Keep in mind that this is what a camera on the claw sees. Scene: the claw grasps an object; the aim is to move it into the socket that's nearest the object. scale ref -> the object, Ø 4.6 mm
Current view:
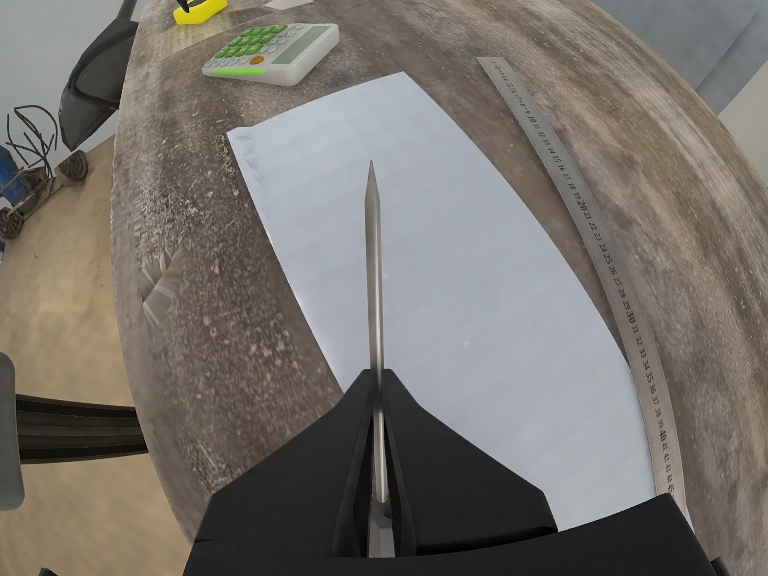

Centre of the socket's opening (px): (393, 510)
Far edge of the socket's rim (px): (393, 502)
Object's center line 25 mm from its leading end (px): (380, 461)
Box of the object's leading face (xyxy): [376, 496, 387, 503]
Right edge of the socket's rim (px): (404, 510)
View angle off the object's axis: 39 degrees
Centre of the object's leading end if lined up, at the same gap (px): (393, 504)
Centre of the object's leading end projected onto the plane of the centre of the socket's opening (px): (382, 506)
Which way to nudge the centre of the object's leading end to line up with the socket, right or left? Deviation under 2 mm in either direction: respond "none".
Right
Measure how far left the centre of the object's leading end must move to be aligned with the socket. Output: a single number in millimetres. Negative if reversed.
-4.8
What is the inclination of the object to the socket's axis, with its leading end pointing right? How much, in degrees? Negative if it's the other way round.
+1
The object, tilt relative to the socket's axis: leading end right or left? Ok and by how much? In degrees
1 degree right
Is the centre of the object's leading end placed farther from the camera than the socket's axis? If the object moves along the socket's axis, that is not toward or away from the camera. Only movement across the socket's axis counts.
Yes
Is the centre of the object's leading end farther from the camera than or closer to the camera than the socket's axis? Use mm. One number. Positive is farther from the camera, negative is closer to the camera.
+2.6
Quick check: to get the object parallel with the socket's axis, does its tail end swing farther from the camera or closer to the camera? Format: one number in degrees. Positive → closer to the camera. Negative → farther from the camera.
0
